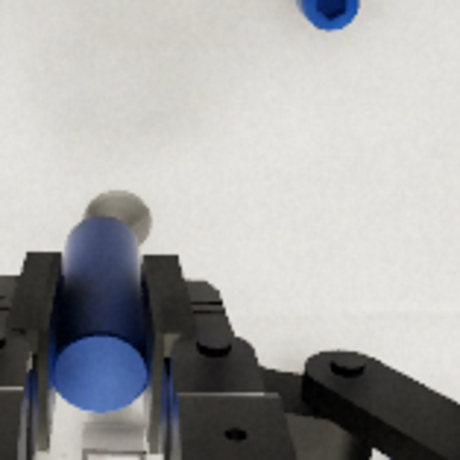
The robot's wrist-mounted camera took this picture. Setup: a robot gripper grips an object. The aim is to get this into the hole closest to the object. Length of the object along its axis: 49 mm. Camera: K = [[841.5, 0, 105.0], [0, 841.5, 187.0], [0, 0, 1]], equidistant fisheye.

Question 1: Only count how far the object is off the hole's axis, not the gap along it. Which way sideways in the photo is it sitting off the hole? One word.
left
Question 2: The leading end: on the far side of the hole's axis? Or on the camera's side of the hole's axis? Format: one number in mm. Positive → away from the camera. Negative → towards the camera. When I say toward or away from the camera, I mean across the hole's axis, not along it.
-4.6
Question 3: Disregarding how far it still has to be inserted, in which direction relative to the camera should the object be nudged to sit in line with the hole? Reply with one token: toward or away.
away
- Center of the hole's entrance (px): (117, 222)
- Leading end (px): (101, 249)
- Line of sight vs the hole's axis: 24°
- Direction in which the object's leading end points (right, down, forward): [0.00, -0.36, 0.93]
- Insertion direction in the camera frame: [0.01, -0.37, 0.93]
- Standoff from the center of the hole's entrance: 24.2 mm
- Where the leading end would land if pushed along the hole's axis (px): (103, 204)
